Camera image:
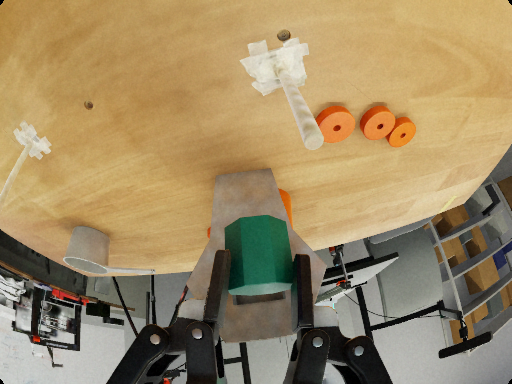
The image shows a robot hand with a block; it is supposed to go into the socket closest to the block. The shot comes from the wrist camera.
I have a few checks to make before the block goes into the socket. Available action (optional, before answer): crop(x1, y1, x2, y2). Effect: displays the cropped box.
crop(210, 190, 330, 310)
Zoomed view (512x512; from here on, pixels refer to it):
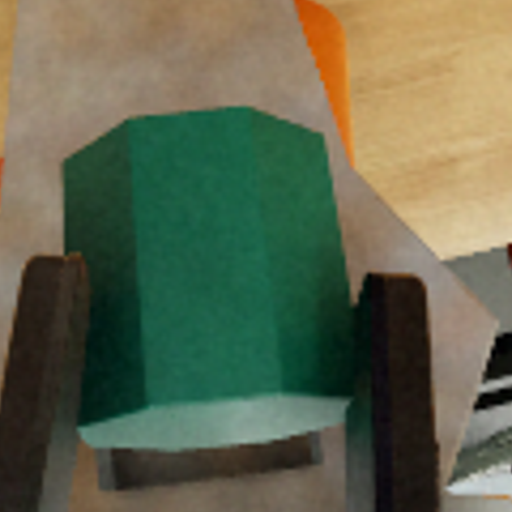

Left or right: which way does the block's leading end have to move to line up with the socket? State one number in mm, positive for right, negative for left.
-4

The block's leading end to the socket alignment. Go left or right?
left

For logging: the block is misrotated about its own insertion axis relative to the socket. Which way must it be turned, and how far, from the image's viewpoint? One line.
counterclockwise 2.1 degrees

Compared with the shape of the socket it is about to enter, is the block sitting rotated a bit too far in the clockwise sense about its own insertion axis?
Yes

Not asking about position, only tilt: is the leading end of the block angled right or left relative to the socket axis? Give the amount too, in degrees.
right, 0.1 degrees

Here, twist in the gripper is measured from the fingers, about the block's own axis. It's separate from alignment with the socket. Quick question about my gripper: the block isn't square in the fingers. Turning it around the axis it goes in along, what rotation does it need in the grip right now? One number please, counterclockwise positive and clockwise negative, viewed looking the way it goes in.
-8.6°

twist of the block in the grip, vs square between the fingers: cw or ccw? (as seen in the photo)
ccw

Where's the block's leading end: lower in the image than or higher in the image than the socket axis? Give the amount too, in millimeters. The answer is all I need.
higher, 1 mm
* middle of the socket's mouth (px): (197, 372)
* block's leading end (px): (211, 327)
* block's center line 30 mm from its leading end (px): (201, 267)
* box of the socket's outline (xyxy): [80, 256, 323, 492]
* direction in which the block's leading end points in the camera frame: [0.06, 0.57, 0.82]
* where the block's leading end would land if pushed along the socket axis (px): (218, 368)
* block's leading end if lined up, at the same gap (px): (187, 332)
